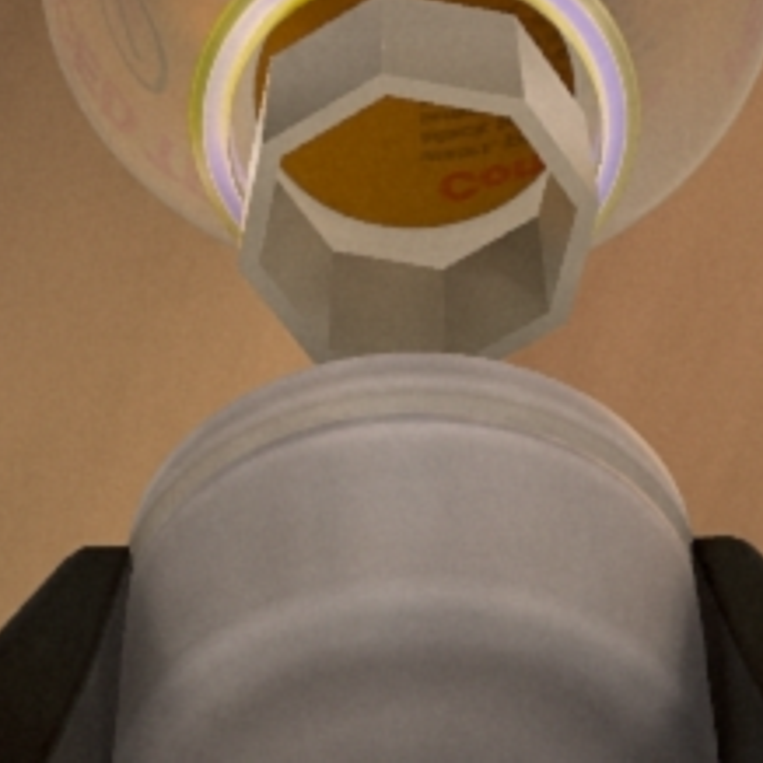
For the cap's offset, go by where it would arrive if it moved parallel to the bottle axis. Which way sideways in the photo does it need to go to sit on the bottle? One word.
right
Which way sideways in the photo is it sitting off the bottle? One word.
left
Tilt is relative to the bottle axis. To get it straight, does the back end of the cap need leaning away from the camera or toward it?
Toward the camera
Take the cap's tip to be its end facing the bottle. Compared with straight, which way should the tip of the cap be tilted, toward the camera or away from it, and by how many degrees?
Away from the camera, 5°
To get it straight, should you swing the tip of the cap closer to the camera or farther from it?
farther
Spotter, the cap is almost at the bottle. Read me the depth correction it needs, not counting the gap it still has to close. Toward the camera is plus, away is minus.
+2.3 mm
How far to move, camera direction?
2.3 mm toward the camera.
